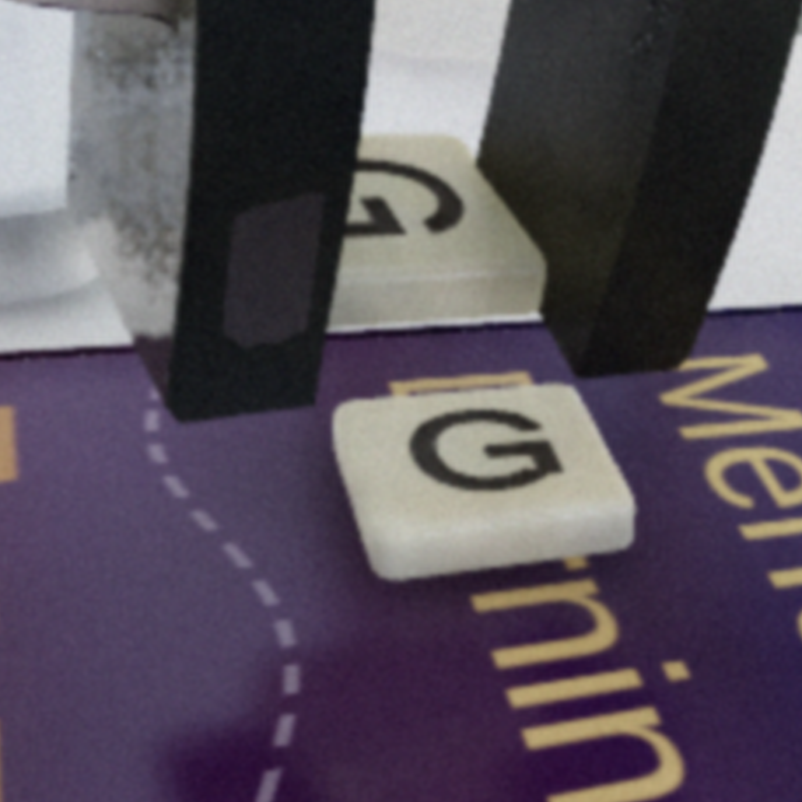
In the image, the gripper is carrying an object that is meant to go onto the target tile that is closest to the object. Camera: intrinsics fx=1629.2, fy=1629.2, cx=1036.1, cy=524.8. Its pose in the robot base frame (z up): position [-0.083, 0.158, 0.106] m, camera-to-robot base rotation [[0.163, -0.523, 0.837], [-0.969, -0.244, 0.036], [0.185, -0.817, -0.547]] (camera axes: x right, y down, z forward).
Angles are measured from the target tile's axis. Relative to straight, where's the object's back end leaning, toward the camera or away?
It's leaning toward the camera.
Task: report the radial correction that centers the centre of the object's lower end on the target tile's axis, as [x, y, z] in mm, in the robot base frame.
[0.6, -8.1, 0.0]
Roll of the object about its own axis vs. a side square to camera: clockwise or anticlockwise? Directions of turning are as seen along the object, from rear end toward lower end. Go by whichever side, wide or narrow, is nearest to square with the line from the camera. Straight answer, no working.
anticlockwise
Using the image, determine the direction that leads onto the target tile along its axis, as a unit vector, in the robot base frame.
[0.00, 0.00, -1.00]
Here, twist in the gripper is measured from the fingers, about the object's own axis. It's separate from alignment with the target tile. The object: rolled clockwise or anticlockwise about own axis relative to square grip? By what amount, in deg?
2° clockwise
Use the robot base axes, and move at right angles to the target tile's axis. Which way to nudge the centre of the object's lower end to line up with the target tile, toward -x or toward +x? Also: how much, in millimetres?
1 mm +x
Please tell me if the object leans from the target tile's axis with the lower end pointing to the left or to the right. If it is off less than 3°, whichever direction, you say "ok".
left
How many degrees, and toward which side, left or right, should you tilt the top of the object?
6 degrees, left
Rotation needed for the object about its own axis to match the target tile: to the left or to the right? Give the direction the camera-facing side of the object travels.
left
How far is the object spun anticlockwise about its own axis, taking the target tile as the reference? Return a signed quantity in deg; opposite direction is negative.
8
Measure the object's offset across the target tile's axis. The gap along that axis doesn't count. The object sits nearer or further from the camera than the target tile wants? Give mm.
Further, 3 mm.
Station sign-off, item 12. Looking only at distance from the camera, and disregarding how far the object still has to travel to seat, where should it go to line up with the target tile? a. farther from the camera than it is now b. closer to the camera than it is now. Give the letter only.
b
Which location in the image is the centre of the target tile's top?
[482, 449]
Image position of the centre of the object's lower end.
[371, 249]
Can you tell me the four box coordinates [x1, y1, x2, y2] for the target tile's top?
[327, 376, 642, 536]
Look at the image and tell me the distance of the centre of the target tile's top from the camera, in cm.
13.3 cm
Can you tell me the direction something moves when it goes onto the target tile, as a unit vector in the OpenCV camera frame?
[-0.19, 0.82, 0.55]
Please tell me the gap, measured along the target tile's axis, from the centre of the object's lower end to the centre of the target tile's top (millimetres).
15
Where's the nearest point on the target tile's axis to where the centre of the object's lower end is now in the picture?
[482, 272]
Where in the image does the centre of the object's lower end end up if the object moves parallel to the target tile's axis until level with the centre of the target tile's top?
[378, 427]
